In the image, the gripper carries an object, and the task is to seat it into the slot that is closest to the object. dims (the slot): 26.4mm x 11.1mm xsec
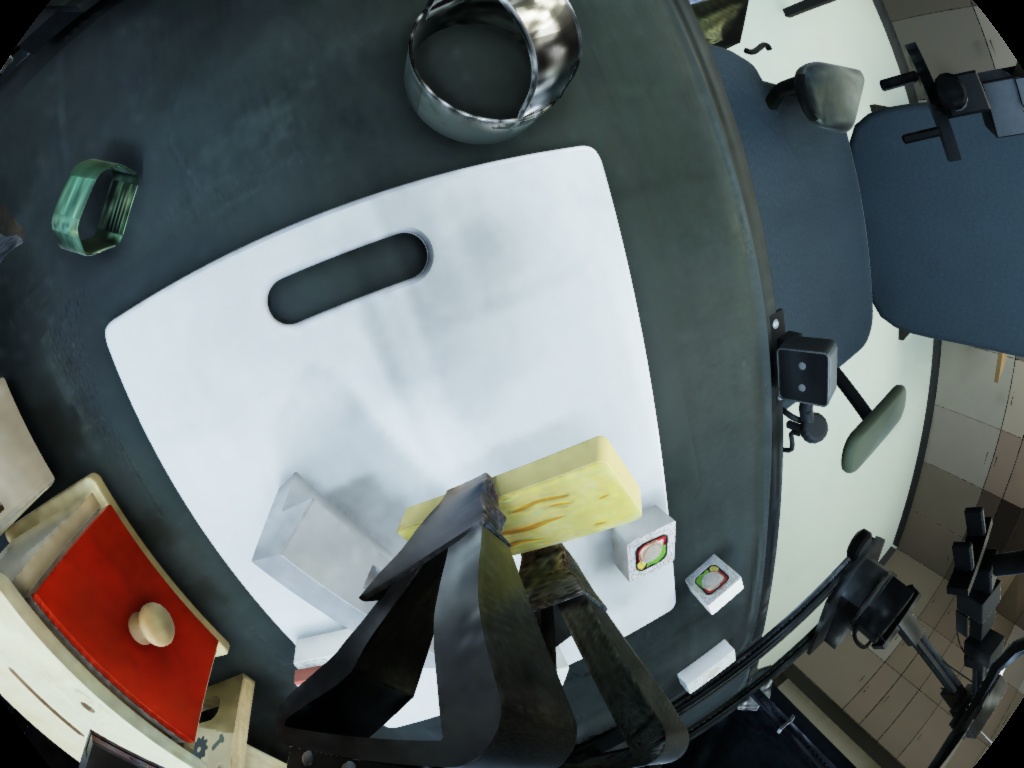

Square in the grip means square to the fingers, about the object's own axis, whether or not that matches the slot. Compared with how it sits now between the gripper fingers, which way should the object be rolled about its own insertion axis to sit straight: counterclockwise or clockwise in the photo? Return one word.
counterclockwise
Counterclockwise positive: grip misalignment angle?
-5°
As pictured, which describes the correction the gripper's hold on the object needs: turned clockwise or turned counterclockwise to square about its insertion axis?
It needs to be turned counterclockwise.
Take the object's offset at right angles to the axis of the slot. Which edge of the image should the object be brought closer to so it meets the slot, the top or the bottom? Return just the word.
bottom
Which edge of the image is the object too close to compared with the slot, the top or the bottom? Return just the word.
top
